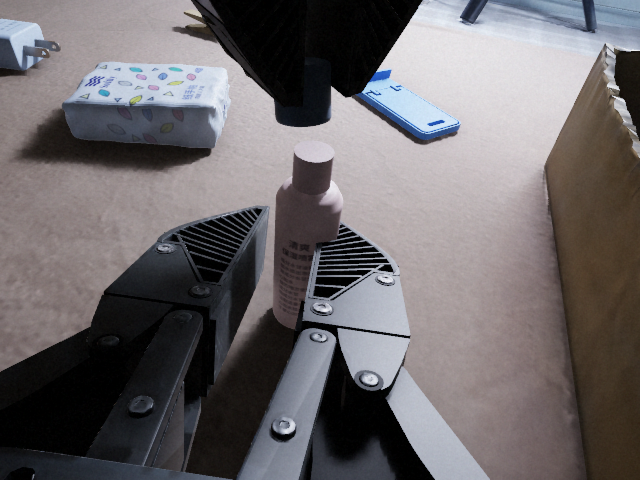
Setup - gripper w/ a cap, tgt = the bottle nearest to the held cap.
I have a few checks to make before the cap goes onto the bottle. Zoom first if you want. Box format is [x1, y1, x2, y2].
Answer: [250, 80, 360, 190]
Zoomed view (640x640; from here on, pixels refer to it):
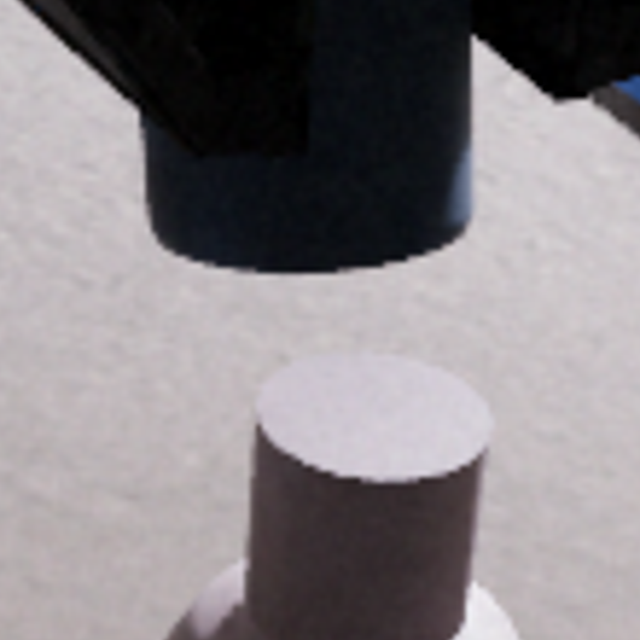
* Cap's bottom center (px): (312, 234)
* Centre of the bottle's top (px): (374, 413)
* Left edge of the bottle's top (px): (254, 402)
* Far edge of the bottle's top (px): (378, 351)
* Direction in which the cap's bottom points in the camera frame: [0.03, 0.86, 0.50]
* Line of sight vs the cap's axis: 75 deg
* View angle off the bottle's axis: 59 deg
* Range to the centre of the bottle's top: 12.7 cm
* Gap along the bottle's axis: 8 mm
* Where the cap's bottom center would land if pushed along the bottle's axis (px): (301, 388)

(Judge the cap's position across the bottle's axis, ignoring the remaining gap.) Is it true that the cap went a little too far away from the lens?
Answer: Yes

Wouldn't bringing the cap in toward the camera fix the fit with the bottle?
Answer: Yes

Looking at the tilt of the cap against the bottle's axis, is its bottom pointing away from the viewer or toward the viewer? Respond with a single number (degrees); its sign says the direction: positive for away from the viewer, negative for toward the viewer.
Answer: -13

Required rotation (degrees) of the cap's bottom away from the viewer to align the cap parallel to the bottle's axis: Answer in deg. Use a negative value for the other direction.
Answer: 13

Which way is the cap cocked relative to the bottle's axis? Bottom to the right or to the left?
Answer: Right
